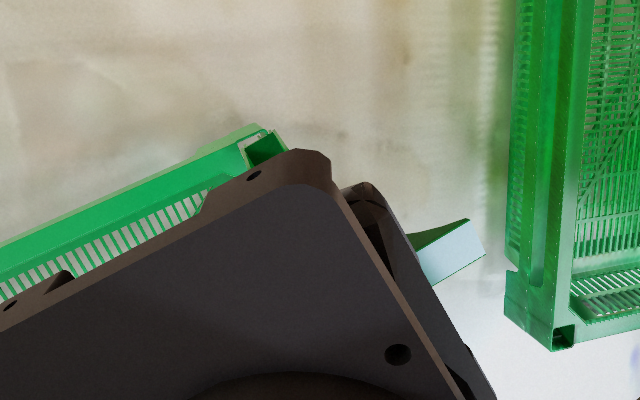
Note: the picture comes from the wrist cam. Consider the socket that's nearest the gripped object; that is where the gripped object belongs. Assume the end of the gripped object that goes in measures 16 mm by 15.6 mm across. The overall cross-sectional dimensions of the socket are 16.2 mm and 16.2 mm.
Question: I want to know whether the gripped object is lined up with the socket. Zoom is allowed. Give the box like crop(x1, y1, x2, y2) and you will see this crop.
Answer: crop(200, 100, 300, 200)
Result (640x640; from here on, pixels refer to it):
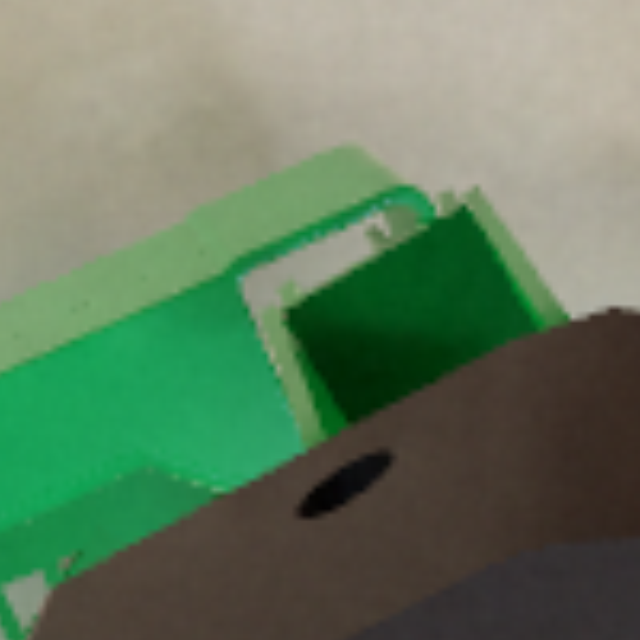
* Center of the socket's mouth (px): [362, 325]
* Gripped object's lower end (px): [413, 320]
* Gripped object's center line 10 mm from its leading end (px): [428, 350]
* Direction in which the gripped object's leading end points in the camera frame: [-0.21, -0.31, 0.93]
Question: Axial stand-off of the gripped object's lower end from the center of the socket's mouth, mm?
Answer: Can't tell exactly from nearly end-on: probably 8 to 39 mm. A side view would settle it.
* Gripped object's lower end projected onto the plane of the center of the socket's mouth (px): [374, 283]
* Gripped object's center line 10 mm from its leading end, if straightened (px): [438, 345]
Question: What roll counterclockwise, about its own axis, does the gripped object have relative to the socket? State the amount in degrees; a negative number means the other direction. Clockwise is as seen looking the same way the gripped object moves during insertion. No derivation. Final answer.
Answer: 7
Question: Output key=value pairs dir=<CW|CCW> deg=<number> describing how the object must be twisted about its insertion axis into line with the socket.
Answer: dir=CW deg=7
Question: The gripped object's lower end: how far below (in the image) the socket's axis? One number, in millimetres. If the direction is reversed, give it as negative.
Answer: -4
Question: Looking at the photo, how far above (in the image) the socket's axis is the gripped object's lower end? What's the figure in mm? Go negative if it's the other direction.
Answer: 4
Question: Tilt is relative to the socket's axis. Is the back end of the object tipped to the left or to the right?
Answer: left
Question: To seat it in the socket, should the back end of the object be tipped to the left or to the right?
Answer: right
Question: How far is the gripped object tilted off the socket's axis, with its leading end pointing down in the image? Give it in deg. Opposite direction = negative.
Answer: -2
